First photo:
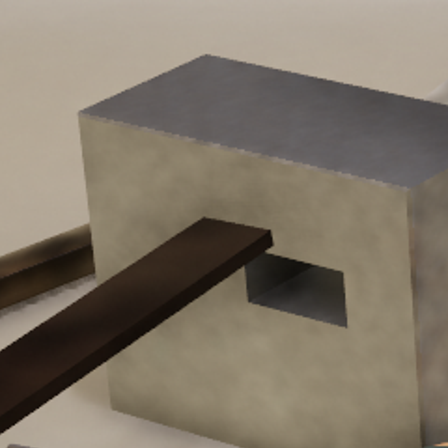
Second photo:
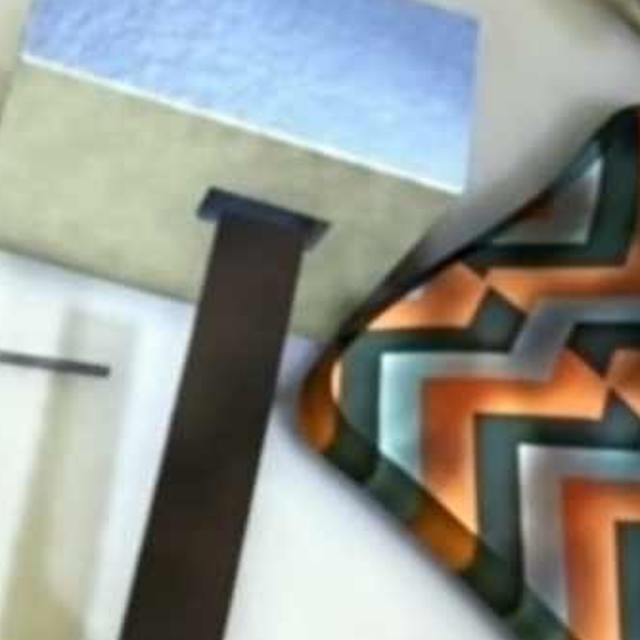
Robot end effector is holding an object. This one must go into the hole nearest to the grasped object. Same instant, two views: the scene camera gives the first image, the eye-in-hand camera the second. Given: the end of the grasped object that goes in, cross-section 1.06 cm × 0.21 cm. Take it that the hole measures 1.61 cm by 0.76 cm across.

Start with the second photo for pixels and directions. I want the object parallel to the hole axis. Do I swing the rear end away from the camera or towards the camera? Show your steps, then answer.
If it were straight, the object would be seen about 56° from end-on
It's seen about 63° from end-on
Its rear end leans 63 - 56 = 7° away from the camera, so its leading end points towards the camera
So: Towards

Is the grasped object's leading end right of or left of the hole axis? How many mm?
Right, 0.2 mm

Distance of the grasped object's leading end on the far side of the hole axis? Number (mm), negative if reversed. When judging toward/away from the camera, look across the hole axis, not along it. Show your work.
The second photo: leading end at [263, 221], hole at [261, 220]
The first photo: leading end at [239, 230], hole at [294, 287]
Let g be the gap along the axis, d the offset away from the second photo's camera, and s the offset to the right in the second photo
s ≈ 0.2 mm
In the second photo it looks 0.2 mm out along the axis: 0.83 g + 0.55 d = 0.2
In the first photo it looks -9.4 mm across the axis (down is positive): 0.94 d + 0.33 s = -9.4
Solving: g = 6.9 mm, d = -10.1 mm
So: -10.1

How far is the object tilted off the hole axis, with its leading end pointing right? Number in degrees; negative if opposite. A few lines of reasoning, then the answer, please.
Leading end at [263, 221]
30 mm back along its center line: [212, 461]
If it were straight, that would be at [224, 453]
The difference has a component of 10.5 px left
At about 9.22 px/mm, that's 10.5 / 9.22 = 1.1 mm
Its rear end leans asin(1.1 / 30) = 2° that way, so its leading end points right
So: 2
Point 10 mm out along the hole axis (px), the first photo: [244, 315]
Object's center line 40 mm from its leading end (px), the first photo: [18, 381]
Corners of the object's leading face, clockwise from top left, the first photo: [206, 214], [271, 230], [273, 245], [209, 230]
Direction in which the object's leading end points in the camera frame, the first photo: [0.56, -0.51, 0.65]
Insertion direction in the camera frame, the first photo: [0.56, -0.41, 0.72]
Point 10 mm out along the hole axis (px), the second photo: [250, 288]
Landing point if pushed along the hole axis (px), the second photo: [271, 173]
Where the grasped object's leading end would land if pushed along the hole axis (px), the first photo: [274, 211]
